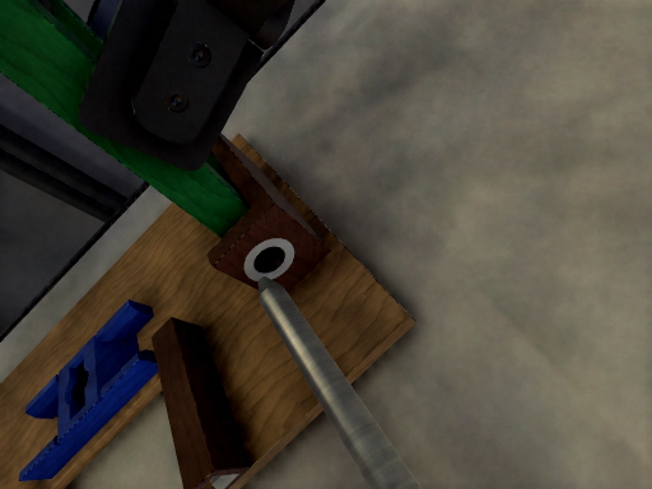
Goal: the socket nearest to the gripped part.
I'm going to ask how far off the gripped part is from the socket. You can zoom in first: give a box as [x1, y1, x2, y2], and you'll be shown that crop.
[180, 230, 330, 380]
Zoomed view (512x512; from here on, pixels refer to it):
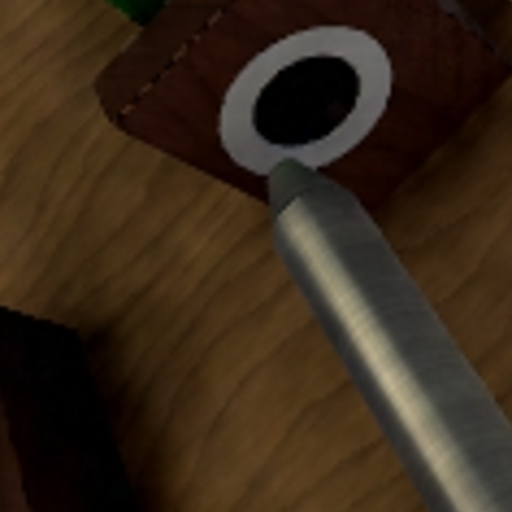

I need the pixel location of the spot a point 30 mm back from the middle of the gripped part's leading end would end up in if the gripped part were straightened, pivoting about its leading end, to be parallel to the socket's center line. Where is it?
(421, 401)

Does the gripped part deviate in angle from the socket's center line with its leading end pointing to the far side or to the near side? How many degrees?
0°

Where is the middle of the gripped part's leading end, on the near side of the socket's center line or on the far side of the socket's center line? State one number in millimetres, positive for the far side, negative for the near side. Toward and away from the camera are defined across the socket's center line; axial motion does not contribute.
-8.0

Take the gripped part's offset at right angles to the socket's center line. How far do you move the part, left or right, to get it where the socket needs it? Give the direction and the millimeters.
6.0 mm right

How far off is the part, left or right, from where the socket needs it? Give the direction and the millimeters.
6.0 mm left

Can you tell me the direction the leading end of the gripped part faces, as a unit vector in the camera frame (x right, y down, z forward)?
[-0.52, -0.56, 0.64]

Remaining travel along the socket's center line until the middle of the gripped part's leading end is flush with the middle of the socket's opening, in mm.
14.0 mm

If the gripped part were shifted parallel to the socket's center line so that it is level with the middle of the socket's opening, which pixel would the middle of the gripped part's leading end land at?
(233, 88)

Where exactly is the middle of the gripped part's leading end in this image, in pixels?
(283, 171)

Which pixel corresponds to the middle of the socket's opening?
(307, 102)

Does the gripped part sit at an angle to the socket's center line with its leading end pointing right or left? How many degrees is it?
Left, 1°
